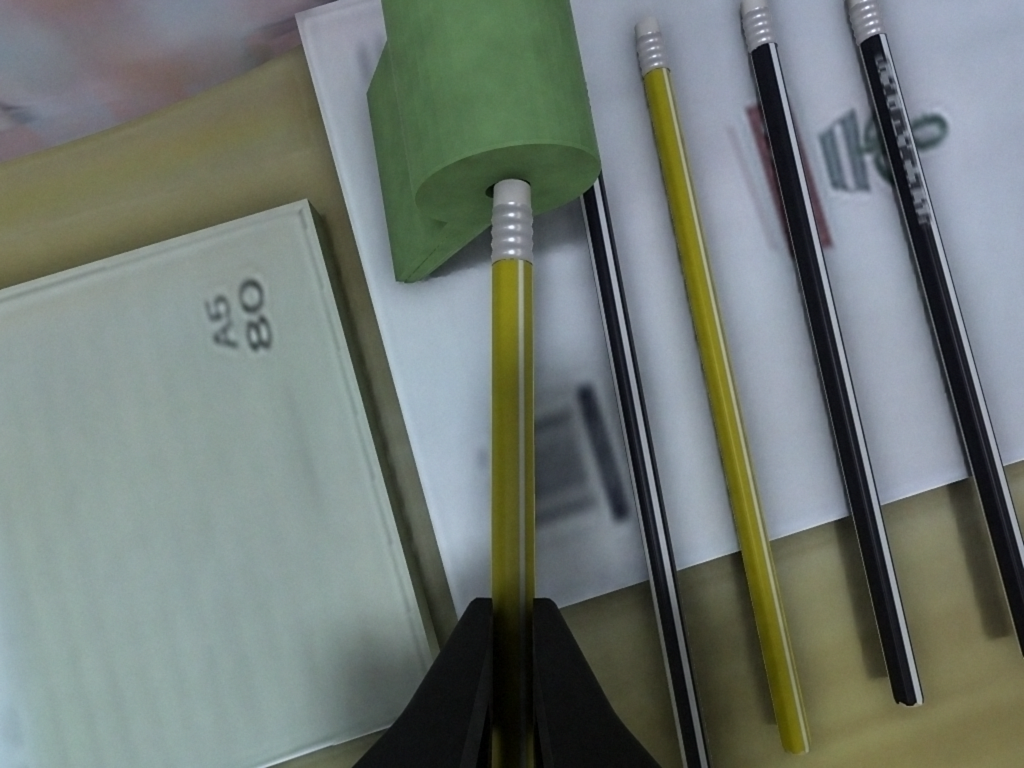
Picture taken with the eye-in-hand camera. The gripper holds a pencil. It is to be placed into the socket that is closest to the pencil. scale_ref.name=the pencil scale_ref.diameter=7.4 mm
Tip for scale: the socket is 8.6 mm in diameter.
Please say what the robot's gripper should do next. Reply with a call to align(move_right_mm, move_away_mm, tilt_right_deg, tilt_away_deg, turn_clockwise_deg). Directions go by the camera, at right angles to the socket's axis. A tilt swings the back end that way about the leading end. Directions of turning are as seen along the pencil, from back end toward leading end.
align(-0.9, 4.2, 9, 4, 0)
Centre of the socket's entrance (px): (507, 189)
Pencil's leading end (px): (512, 184)
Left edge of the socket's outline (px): (485, 193)
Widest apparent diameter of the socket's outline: 46 px
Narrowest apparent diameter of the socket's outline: 18 px
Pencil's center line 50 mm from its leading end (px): (512, 464)
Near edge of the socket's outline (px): (506, 179)
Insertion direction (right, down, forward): [-0.17, -0.98, 0.10]
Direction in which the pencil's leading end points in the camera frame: [0.00, -0.99, 0.17]
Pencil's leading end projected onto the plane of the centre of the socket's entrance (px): (511, 179)
